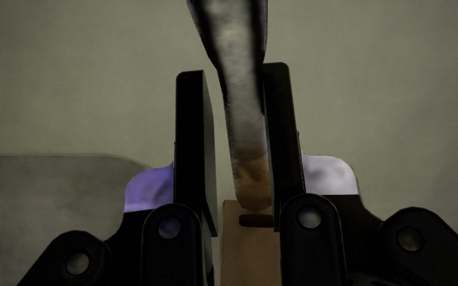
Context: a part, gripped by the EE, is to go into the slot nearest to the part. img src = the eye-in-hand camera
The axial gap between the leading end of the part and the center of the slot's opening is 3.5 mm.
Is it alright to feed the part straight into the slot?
No. Swing the part's tail end 4.2 degrees to the right and 13.8 degrees away from the viewer, pivoting on its leading end. Twist it 5.2 degrees clockwise, as seen from its tail end. Shift the part 1.4 mm to the right and 4.3 mm toward the viewer. Then slide it straight in.
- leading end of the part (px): (257, 207)
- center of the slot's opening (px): (259, 220)
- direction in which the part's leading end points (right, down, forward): [0.09, 0.42, 0.91]
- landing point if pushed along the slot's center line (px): (257, 211)
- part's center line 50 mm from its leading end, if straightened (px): (265, 133)
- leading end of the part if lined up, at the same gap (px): (259, 216)
